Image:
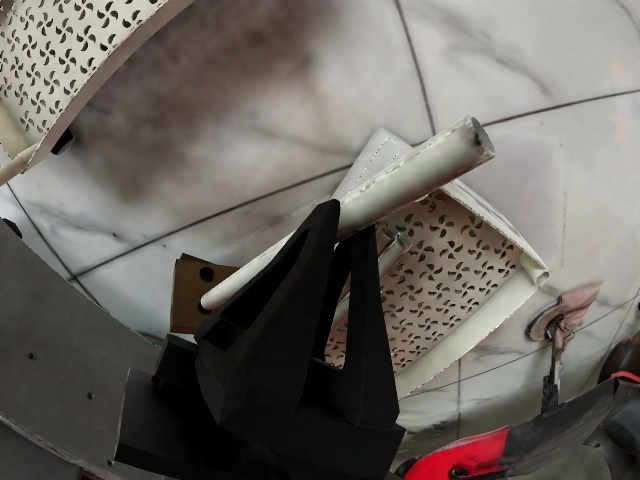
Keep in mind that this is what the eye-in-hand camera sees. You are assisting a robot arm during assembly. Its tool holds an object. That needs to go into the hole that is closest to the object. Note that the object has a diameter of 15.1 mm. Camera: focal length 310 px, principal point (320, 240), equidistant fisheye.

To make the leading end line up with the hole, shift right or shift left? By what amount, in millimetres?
0.6 mm right
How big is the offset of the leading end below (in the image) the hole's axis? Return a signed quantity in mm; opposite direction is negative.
-0.1
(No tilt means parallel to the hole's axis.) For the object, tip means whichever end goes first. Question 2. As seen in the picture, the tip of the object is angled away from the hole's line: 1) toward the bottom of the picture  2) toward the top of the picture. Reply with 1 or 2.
2
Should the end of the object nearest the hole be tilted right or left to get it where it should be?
right
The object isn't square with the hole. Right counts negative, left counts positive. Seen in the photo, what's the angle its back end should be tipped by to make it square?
7°
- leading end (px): (208, 301)
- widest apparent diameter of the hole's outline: 17 px
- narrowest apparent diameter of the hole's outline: 15 px
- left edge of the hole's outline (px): (198, 304)
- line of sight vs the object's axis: 19°
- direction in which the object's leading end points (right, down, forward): [-0.59, 0.34, 0.73]
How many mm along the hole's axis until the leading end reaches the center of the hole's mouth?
Hard to tell from this far: about 10 to 42 mm. A closer look would help.
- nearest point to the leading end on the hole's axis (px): (209, 302)
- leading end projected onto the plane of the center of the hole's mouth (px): (205, 306)
